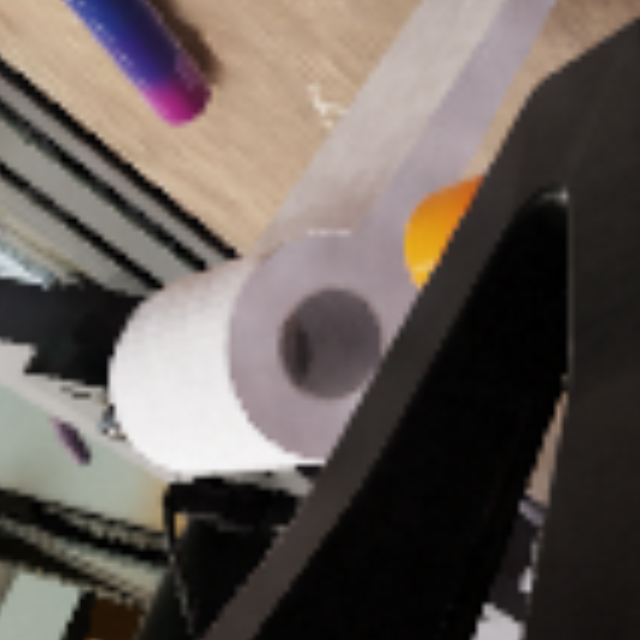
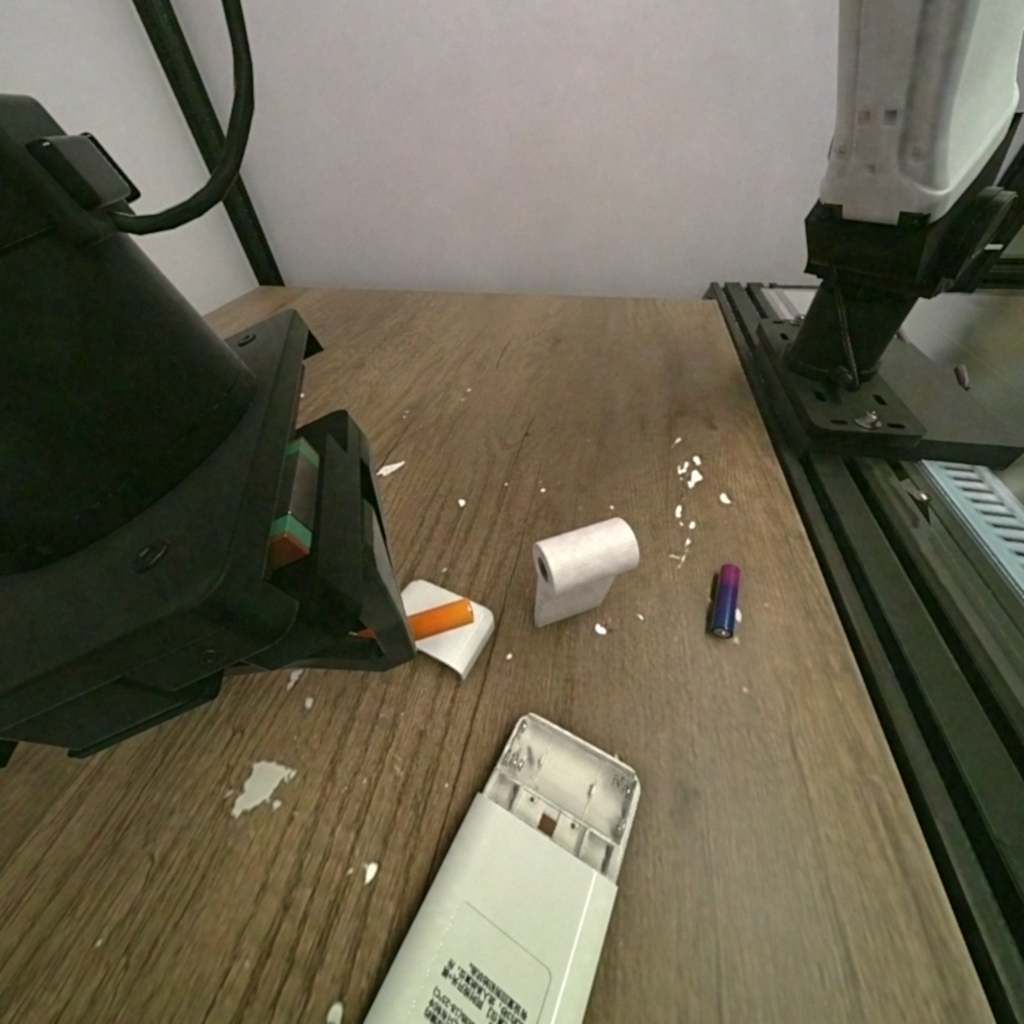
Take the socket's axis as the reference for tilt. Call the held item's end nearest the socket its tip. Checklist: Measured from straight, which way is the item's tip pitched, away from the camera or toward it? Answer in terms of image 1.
The tip is pitched 6° toward the camera.

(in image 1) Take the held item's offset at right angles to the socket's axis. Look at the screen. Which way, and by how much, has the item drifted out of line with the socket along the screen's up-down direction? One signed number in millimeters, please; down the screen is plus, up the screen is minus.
-5.7 mm

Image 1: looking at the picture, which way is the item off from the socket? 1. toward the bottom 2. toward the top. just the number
2

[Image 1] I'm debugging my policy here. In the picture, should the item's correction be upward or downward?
Downward

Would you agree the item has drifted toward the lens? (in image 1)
Yes
